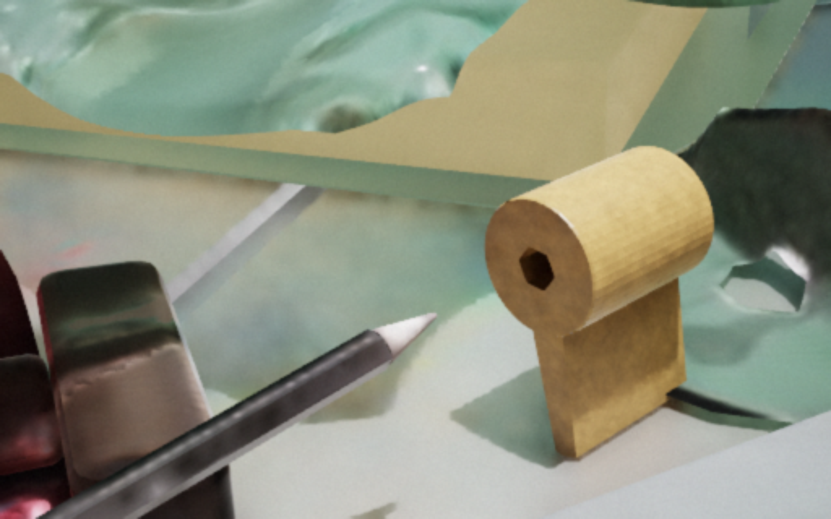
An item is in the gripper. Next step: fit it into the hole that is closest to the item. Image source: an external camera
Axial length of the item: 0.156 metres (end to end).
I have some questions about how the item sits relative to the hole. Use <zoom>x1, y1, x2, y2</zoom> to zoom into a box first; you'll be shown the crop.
<zoom>330, 160, 680, 510</zoom>
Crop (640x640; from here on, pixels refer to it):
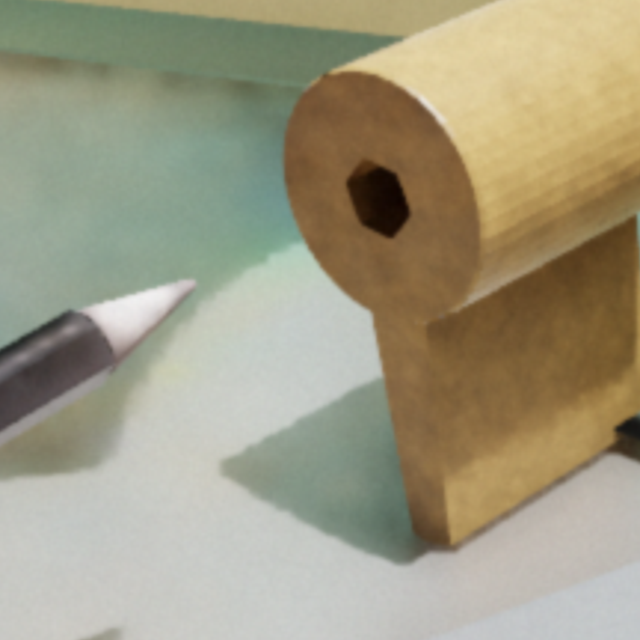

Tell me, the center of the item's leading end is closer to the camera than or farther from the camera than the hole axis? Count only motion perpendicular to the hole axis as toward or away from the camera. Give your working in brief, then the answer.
Leading end at x=193, y=283, hole at x=377, y=198
Gap along the axis ≈ 26.4 mm
Pushed straight in, it lands at x=385, y=191
Its miss has a component of 10.2 px closer to the camera
Scale that way ≈ 6.75 px/mm
Offset = 10.2 / 6.75 = 1.5 mm
So: Closer

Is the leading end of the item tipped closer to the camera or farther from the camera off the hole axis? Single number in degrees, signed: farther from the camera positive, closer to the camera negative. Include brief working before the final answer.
If it were straight, the item would be seen about 53° from end-on
It's seen about 59° from end-on
Its back end leans 59 - 53 = 6° farther from the camera, so its leading end points closer to the camera
So: -6
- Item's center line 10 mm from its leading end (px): x=111, y=331
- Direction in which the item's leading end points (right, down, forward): [0.75, -0.41, 0.52]
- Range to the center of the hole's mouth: 23.0 cm
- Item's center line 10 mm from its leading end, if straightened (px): x=112, y=321
